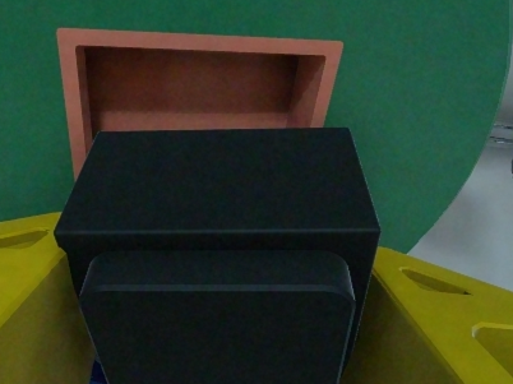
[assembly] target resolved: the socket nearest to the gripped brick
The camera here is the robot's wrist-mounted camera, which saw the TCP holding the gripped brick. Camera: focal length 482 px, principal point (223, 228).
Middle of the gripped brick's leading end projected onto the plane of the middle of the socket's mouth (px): (216, 181)
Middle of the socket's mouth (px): (198, 159)
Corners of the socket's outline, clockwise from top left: (74, 44), (326, 55), (284, 238), (94, 243)

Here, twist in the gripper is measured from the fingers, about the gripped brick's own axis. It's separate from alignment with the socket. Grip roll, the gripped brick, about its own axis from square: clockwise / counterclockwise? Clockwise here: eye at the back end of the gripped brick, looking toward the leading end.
Counterclockwise

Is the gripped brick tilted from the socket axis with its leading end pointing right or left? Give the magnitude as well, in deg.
10° right

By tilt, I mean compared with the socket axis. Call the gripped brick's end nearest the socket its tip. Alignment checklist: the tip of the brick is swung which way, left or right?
right
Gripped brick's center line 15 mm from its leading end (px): (222, 304)
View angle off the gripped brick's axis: 41°

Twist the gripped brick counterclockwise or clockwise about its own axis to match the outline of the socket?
Clockwise
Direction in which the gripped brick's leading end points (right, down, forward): [0.04, -0.67, 0.75]
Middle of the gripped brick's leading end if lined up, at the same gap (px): (206, 200)
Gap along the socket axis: 10.8 mm
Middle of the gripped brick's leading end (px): (226, 223)

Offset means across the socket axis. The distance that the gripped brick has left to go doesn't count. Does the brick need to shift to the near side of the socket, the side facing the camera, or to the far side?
near

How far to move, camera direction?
4.9 mm toward the camera.

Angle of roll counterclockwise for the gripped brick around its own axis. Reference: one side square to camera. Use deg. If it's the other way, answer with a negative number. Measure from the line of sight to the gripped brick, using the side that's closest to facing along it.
4
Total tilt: 11°
